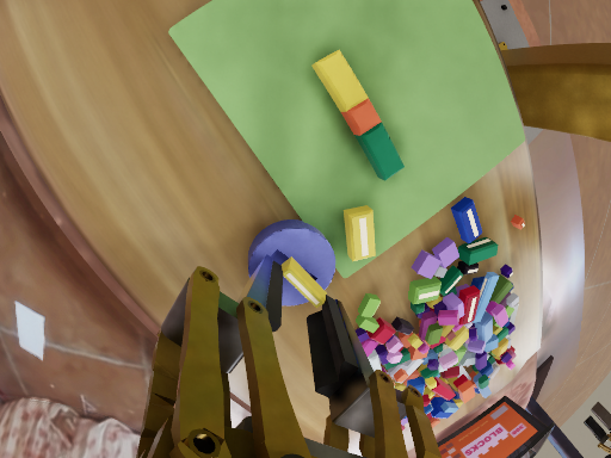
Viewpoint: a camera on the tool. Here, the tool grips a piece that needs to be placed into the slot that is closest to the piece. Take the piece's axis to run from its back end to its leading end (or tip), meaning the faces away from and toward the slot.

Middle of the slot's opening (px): (293, 269)
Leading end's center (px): (304, 278)
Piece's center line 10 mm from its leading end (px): (303, 287)
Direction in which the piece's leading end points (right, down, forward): [0.06, -0.35, 0.93]
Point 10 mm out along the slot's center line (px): (296, 277)
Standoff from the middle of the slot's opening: 5.6 mm
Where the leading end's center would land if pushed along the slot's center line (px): (302, 274)
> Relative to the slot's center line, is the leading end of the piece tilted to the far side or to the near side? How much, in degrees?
4.8° to the far side
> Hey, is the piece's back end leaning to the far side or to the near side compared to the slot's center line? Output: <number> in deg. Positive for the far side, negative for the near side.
-4.8
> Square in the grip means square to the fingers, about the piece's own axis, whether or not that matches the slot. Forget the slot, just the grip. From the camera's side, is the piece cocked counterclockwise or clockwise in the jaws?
clockwise
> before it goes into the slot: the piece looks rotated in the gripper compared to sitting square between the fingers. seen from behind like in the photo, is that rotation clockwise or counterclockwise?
clockwise
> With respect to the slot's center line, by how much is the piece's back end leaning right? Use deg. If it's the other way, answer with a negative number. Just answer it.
-14.6
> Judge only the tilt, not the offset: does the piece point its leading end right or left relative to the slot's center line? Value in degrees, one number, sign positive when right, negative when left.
14.6
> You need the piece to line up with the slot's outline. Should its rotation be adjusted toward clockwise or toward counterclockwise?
It should be adjusted toward counterclockwise.
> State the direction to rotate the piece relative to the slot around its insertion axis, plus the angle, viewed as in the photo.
counterclockwise, 6.4°
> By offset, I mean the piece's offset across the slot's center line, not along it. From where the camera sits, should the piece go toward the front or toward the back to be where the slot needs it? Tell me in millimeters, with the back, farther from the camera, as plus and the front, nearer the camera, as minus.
-5.5 mm
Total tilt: 15.4°
